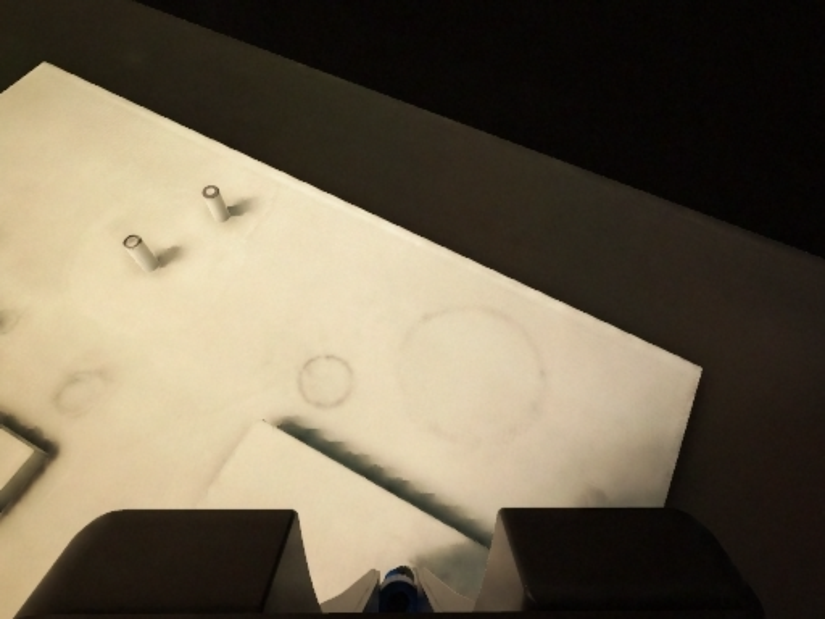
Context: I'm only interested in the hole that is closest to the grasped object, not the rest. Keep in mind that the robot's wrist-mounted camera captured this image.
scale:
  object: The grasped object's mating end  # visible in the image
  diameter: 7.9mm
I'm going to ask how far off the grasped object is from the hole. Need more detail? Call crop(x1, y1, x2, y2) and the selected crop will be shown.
crop(330, 449, 500, 619)
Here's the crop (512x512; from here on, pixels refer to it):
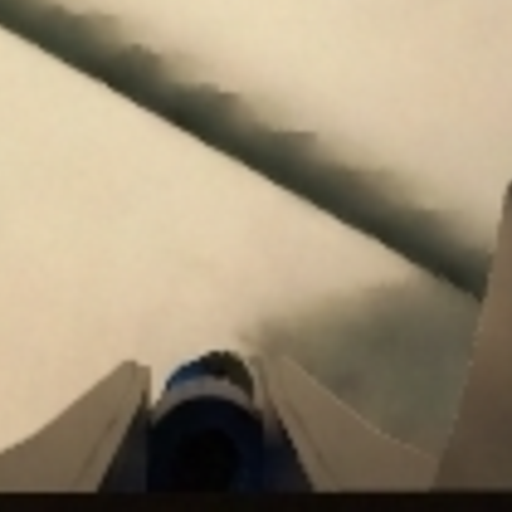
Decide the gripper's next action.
Tilt the grasped object's rear end 10.5° toward the top of the picture, pivoting on its leading end. Move the grasped object 3 mm to the right. Then guide it straight in.
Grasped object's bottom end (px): [198, 399]
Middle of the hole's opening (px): [220, 396]
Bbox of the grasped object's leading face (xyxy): [161, 359, 234, 439]
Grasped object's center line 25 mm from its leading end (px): [205, 462]
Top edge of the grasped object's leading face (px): [198, 358]
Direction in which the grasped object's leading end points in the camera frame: [-0.06, 0.28, 0.96]
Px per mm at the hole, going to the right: 9.1
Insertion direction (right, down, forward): [-0.04, 0.45, 0.89]
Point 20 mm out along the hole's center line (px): [226, 401]
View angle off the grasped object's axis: 12.0°
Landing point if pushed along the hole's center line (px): [197, 398]
